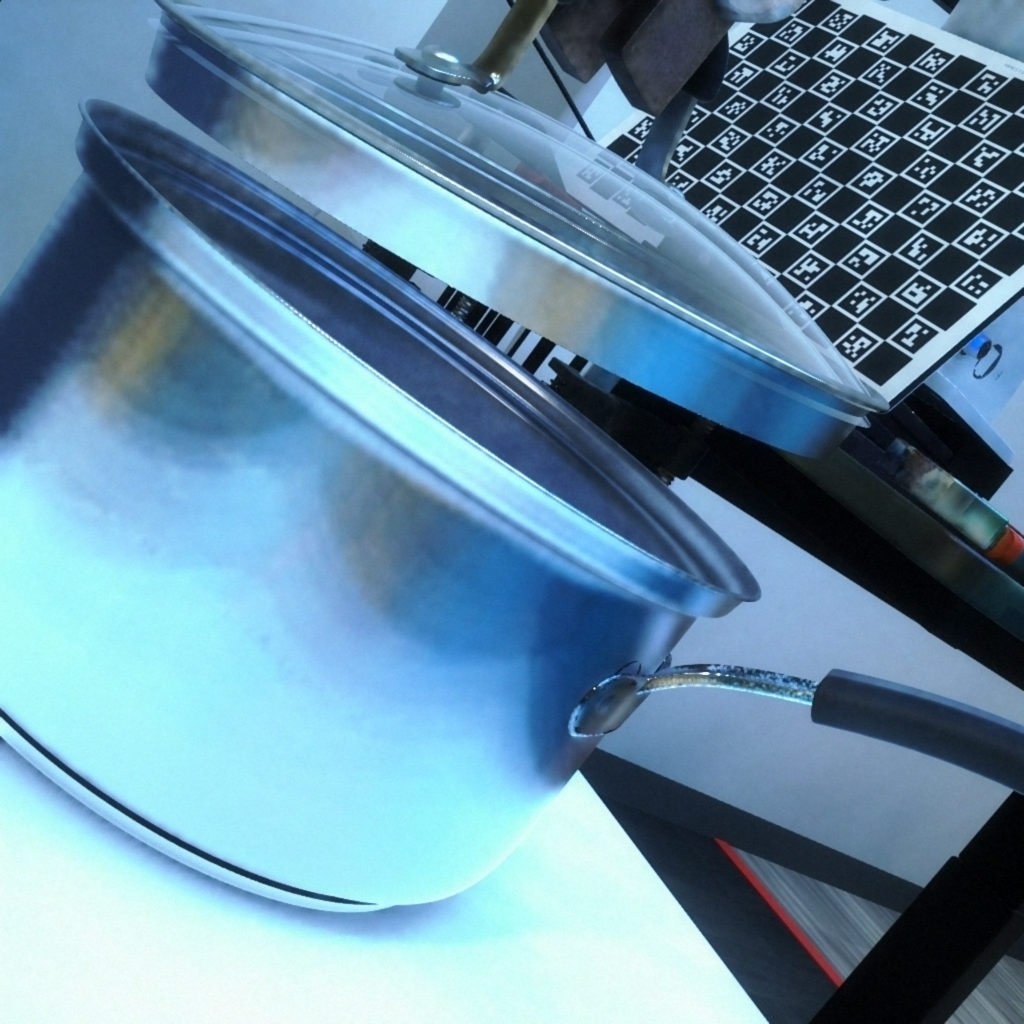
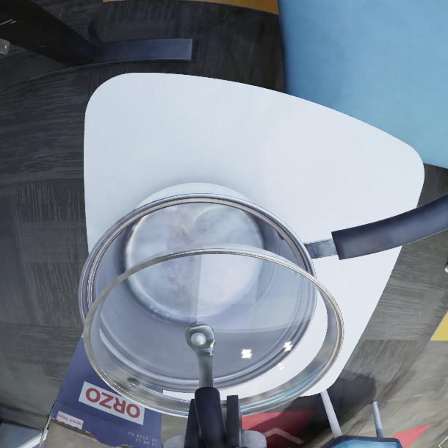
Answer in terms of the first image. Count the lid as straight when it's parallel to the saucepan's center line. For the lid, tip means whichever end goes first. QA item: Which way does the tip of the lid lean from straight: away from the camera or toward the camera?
The tip leans 2.8° away from the camera.

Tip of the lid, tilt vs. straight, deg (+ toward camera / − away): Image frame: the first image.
-2.8°

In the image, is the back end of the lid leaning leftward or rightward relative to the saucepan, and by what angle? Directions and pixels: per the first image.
Leftward, 7.4°

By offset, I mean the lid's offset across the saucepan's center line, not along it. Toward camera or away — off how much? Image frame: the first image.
11.8 mm toward the camera.

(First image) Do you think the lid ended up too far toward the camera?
Yes

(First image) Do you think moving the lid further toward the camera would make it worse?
Yes
